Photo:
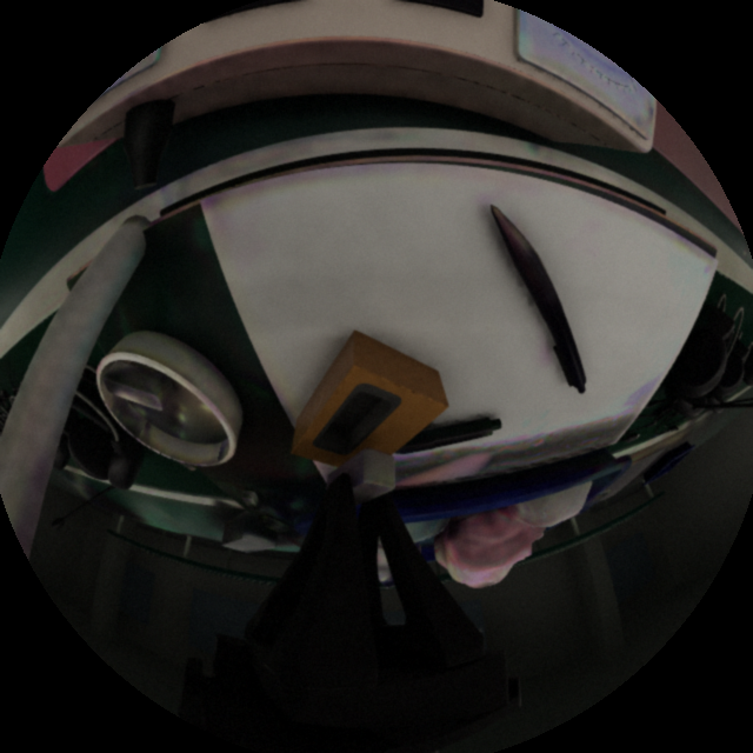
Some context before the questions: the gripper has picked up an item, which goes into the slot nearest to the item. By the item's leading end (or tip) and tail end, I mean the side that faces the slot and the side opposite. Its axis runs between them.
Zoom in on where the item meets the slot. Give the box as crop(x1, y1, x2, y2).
crop(240, 350, 430, 540)
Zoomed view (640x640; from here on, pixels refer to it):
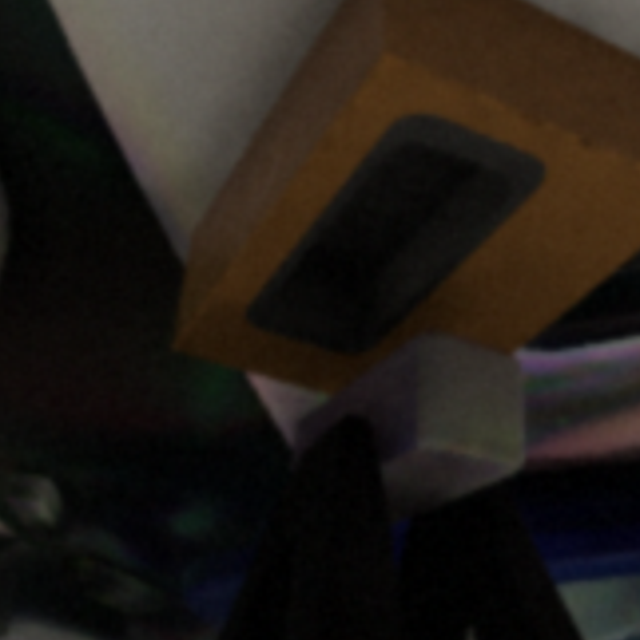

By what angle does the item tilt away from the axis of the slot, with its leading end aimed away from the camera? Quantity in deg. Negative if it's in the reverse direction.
-5

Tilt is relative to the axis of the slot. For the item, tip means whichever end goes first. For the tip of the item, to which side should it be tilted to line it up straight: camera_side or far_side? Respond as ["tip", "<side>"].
["tip", "far_side"]

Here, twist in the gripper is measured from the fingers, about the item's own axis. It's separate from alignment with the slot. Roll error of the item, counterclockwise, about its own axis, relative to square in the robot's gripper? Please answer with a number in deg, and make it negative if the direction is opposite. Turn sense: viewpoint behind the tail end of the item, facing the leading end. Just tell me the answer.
-1

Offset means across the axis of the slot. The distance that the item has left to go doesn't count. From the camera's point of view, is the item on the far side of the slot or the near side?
The far side

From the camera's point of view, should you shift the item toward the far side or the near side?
The near side

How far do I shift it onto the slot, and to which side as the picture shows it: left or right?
2.5 mm to the left

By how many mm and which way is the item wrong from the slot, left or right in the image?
2.5 mm right

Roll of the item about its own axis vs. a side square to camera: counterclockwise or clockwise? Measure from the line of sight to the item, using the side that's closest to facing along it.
Clockwise

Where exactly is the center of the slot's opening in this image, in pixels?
(380, 254)

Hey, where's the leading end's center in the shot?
(400, 385)

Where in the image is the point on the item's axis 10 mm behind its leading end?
(396, 455)

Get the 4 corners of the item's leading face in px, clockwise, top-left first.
(295, 413), (425, 318), (526, 348), (381, 435)

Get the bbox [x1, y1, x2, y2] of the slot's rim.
[259, 134, 525, 343]

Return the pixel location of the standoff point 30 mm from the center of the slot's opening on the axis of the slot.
(378, 481)

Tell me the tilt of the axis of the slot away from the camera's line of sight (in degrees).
53

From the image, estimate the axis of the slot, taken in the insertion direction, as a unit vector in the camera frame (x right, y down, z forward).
[-0.04, -0.68, 0.74]

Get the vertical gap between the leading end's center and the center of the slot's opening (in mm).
8.3

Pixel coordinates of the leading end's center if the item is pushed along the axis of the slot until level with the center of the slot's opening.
(399, 332)
